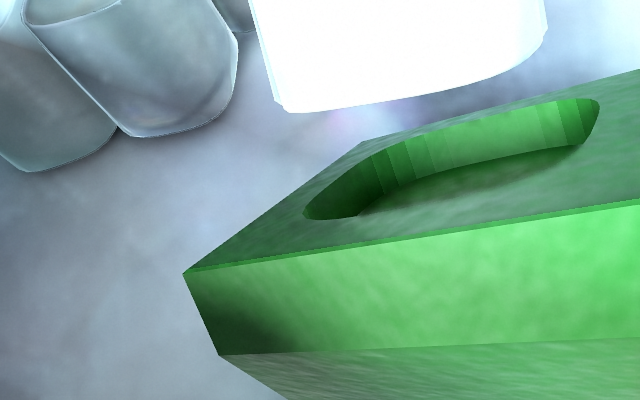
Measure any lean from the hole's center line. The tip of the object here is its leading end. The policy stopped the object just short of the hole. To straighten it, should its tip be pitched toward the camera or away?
Its tip should be pitched toward the camera.
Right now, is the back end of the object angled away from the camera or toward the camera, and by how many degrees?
Toward the camera, 3.0 degrees
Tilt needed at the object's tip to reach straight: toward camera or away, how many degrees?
Toward, 3.0°
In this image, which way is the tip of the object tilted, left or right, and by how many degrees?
Left, 6.1 degrees
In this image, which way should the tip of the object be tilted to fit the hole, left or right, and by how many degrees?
Right, 6.1 degrees
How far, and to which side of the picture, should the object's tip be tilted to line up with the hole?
6.1° to the right
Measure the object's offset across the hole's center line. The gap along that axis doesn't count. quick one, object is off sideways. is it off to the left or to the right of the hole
to the left
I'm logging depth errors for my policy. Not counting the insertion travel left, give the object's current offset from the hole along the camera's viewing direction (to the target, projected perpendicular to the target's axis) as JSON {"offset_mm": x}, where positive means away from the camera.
{"offset_mm": 23.4}
